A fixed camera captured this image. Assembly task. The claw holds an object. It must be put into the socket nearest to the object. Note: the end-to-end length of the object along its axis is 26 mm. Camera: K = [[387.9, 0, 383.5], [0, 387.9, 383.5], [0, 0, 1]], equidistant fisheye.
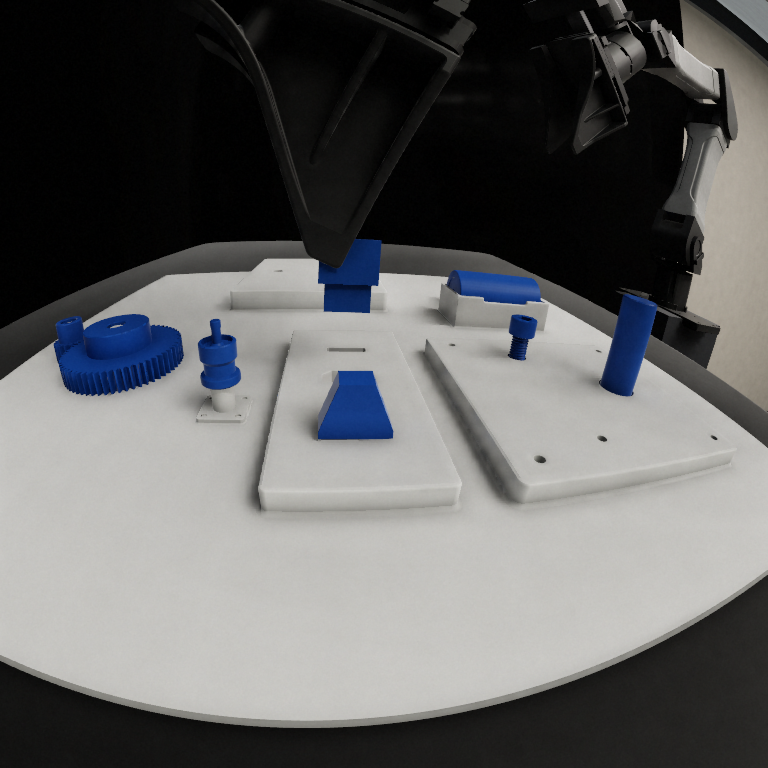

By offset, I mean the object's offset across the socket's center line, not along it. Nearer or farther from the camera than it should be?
farther

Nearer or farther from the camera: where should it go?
nearer

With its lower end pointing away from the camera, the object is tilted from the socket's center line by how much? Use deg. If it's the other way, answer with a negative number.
-4

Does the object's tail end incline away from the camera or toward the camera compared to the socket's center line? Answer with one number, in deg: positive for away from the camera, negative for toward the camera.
4

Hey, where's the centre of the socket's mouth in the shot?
[347, 376]

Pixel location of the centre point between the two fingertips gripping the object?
[322, 260]

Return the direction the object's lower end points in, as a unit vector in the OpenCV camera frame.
[-0.07, 0.93, 0.37]

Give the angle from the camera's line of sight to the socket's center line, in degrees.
65

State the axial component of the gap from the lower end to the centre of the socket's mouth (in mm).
23.1

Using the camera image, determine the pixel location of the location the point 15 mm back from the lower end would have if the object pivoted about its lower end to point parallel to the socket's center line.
[348, 269]

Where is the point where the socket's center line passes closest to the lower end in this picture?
[349, 316]

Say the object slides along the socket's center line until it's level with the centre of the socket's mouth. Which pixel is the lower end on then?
[344, 367]

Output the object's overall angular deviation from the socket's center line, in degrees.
4
